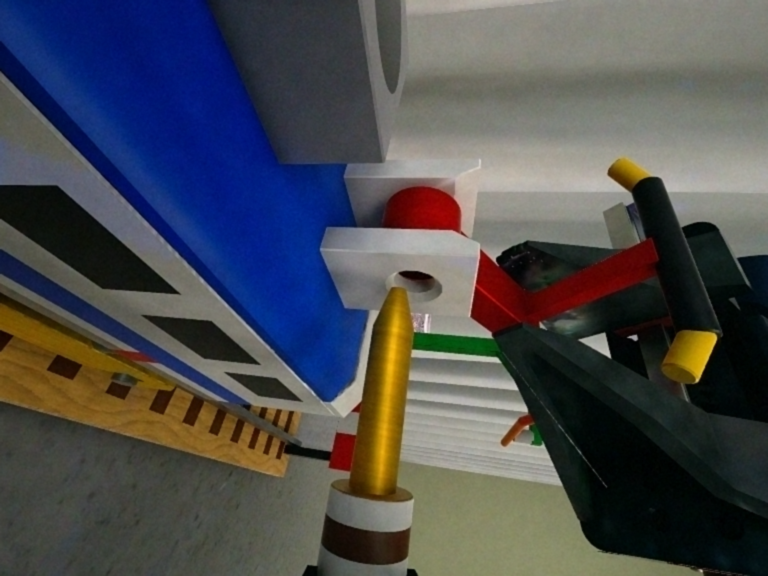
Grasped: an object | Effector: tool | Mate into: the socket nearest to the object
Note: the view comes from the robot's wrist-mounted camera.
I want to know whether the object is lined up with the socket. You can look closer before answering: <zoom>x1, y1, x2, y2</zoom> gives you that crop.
<zoom>310, 220, 550, 460</zoom>
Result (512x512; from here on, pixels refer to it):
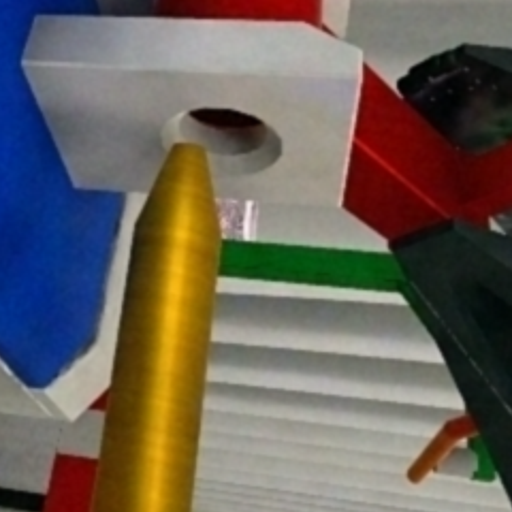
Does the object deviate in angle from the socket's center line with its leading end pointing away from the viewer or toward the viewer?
Toward
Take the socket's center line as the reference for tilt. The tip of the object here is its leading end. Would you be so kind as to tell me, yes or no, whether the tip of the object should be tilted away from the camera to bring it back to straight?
Yes
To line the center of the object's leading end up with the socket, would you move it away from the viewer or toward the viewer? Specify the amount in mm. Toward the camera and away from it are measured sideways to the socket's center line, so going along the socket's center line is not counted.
0.3 mm away
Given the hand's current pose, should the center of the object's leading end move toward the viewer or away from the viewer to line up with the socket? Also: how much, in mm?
0.3 mm away
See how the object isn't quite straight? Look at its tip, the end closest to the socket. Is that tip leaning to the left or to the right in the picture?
Left
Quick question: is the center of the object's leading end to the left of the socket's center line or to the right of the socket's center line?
Left
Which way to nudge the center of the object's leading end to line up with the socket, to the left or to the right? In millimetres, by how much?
3.0 mm right
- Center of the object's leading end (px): (188, 148)
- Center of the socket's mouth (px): (222, 142)
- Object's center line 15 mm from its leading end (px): (167, 308)
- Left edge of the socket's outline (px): (169, 133)
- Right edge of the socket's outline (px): (275, 151)
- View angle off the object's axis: 70.4 degrees
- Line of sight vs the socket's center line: 56.8 degrees
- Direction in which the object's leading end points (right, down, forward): [0.14, -0.93, 0.33]
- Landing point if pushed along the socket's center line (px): (191, 135)
